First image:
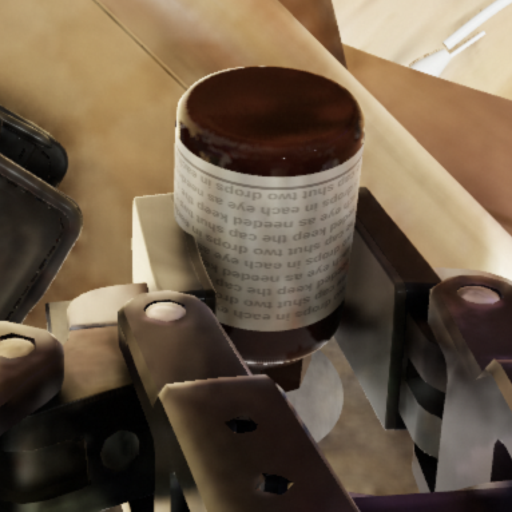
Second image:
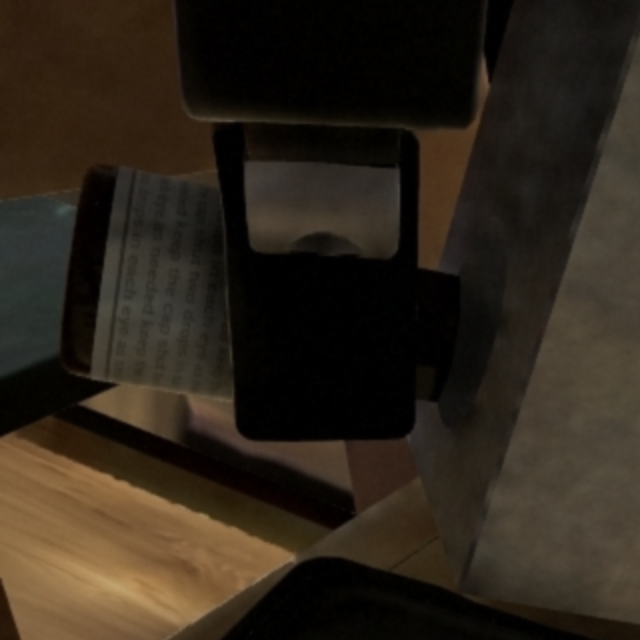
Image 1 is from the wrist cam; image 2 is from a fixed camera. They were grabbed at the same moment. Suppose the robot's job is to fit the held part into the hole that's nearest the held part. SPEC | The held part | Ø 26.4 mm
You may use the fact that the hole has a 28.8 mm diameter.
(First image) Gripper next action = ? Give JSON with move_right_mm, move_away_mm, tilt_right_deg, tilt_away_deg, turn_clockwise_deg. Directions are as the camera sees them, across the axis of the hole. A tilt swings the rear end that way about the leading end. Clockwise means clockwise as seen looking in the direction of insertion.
{"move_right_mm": -0.1, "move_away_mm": -3.3, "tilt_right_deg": 0, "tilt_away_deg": -3, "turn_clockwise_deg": 0}
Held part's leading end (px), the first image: (253,359)
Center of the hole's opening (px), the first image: (251,385)
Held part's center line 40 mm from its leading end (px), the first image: (268,146)
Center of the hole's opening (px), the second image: (470,322)
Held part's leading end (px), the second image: (444,337)
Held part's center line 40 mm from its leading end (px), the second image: (132,278)
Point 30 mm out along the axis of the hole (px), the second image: (243,266)
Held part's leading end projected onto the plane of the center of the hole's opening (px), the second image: (462,342)
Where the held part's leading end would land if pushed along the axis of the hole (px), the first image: (252,370)
